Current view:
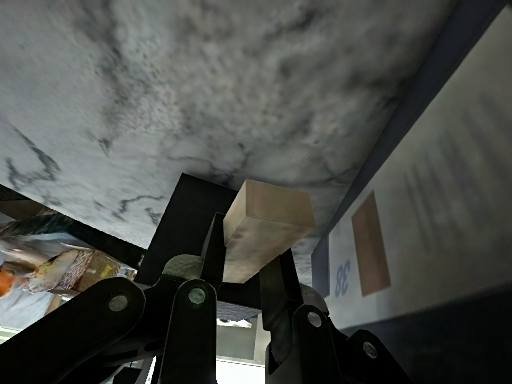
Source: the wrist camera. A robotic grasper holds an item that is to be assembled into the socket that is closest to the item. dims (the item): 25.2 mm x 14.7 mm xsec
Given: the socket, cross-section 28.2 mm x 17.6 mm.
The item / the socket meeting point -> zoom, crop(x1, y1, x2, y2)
crop(170, 170, 310, 310)
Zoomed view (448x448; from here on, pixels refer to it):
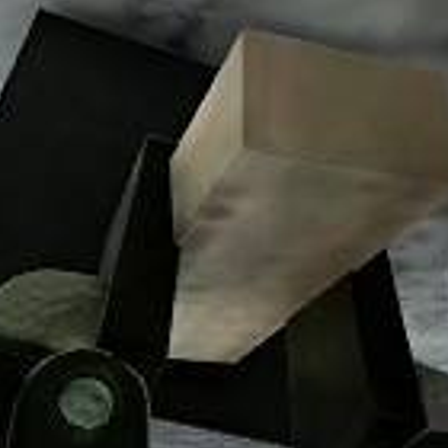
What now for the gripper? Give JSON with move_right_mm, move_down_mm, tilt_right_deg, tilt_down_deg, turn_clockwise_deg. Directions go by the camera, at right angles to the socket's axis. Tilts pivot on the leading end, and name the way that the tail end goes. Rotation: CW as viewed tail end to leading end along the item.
{"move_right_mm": 0.0, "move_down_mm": 0.4, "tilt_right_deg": 0, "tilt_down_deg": 0, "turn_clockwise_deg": 9}
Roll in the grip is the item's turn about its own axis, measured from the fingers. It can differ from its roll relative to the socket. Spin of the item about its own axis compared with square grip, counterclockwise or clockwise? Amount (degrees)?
8.5° counterclockwise
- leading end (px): [171, 317]
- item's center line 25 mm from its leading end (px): [212, 270]
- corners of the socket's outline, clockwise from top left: [104, 264], [240, 300], [226, 392], [77, 358]
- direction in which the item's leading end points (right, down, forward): [-0.37, 0.56, 0.74]
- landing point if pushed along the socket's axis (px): [164, 325]
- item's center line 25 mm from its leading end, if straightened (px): [212, 270]
